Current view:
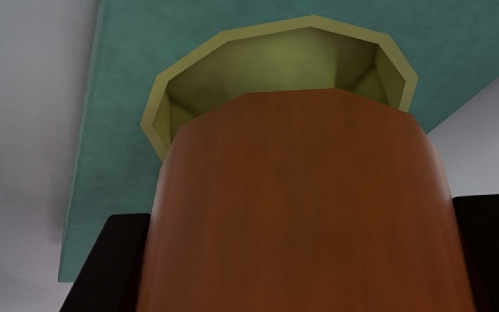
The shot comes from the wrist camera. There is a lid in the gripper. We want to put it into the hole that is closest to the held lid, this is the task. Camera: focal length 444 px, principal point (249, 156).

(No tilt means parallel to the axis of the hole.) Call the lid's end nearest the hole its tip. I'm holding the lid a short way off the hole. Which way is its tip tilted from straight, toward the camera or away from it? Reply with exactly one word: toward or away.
away
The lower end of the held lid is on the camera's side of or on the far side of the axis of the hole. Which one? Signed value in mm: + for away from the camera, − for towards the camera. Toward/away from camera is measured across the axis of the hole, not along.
-5.2
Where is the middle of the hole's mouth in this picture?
(279, 122)
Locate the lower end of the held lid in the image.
(296, 182)
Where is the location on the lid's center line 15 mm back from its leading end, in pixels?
(299, 271)
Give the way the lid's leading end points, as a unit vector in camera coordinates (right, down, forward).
[0.04, -0.80, 0.60]
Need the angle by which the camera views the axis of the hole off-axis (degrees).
55°
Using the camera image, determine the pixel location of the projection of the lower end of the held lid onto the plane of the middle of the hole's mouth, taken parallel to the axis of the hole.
(282, 105)
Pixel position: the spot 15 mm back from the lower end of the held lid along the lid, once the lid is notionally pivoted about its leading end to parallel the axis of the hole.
(314, 274)
